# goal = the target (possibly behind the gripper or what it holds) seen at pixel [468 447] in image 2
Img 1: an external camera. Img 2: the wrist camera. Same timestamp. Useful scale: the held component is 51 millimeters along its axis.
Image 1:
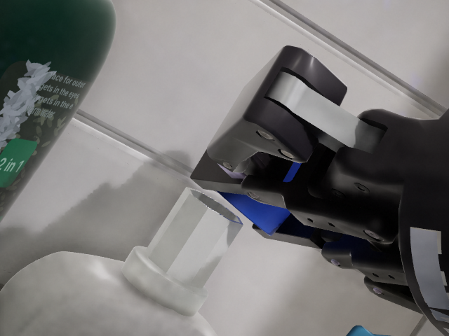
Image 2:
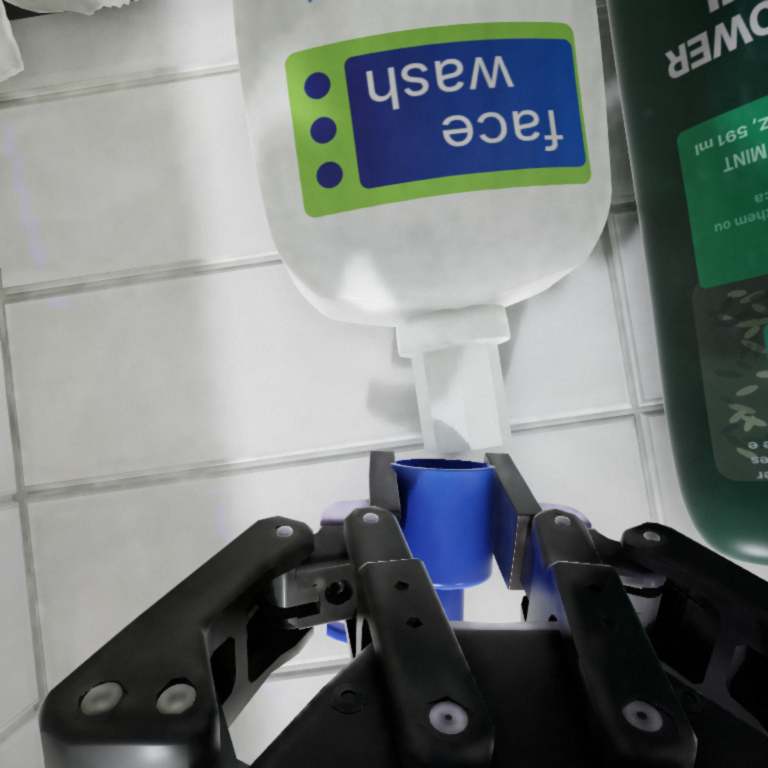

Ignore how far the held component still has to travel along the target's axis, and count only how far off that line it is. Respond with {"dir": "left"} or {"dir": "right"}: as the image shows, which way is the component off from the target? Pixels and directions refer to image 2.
{"dir": "left"}
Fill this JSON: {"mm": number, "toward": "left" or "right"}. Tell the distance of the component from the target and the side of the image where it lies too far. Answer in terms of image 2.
{"mm": 8, "toward": "left"}
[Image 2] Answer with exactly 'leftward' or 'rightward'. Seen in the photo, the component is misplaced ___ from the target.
leftward
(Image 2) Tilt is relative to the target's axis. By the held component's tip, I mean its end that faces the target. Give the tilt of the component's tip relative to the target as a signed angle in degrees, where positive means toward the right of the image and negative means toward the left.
+10°
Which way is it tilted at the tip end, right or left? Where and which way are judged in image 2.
right
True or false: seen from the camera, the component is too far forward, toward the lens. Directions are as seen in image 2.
True
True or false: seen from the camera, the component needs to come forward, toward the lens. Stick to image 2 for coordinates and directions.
False
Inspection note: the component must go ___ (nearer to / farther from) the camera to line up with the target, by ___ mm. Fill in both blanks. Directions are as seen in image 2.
Farther from, 3 mm
